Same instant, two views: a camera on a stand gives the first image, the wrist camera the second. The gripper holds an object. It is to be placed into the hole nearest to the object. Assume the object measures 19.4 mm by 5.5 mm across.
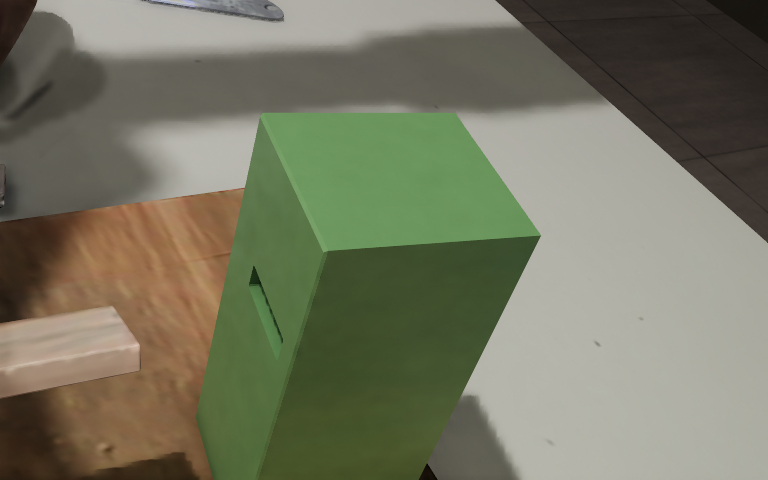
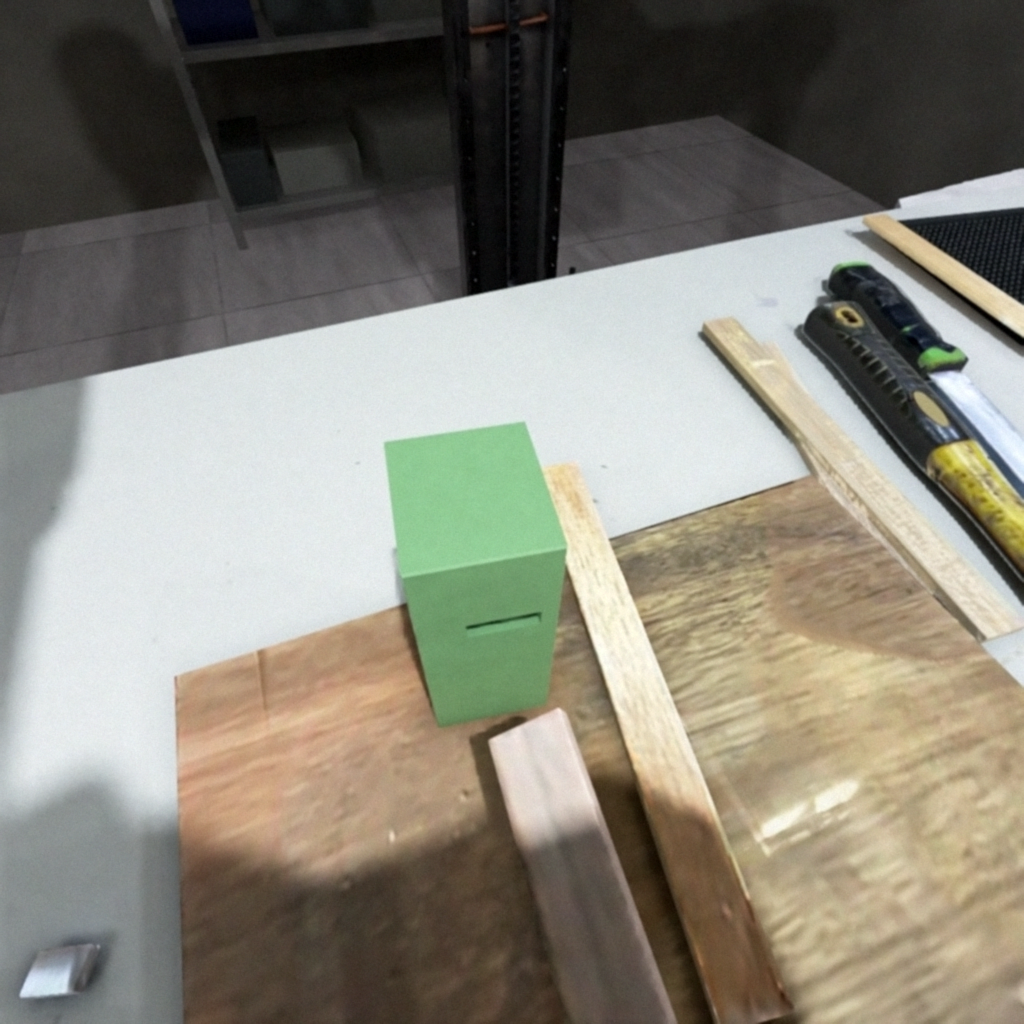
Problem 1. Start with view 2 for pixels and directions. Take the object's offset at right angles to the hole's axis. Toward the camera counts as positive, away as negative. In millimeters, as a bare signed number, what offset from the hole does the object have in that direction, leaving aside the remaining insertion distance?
-3.0

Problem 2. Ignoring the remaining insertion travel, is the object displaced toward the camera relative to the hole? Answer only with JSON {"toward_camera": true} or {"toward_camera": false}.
{"toward_camera": false}

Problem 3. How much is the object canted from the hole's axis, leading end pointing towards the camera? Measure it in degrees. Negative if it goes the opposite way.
2

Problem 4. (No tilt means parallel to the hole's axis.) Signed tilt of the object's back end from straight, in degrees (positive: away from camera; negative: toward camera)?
+2°

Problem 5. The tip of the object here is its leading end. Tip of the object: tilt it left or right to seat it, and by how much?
Right by 4°

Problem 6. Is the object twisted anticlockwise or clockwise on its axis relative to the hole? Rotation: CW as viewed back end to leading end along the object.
anticlockwise
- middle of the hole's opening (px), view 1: (265, 312)
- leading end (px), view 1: (127, 336)
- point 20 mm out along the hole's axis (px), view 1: (162, 322)
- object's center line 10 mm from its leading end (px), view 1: (70, 346)
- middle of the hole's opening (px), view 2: (504, 624)
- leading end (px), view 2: (526, 725)
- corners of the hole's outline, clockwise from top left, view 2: (465, 626), (541, 611), (540, 623), (466, 637)
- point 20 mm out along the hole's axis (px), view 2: (521, 696)
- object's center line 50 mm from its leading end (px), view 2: (605, 977)
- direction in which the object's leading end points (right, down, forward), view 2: [-0.29, -0.76, 0.59]
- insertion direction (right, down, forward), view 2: [-0.22, -0.76, 0.62]
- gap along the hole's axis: 26.1 mm
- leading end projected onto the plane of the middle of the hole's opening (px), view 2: (504, 630)
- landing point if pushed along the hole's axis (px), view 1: (262, 322)

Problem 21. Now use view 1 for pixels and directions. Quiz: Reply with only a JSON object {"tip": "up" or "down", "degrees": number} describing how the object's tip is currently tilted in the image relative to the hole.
{"tip": "up", "degrees": 4}

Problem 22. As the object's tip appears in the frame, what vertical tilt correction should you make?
Tip tilted down
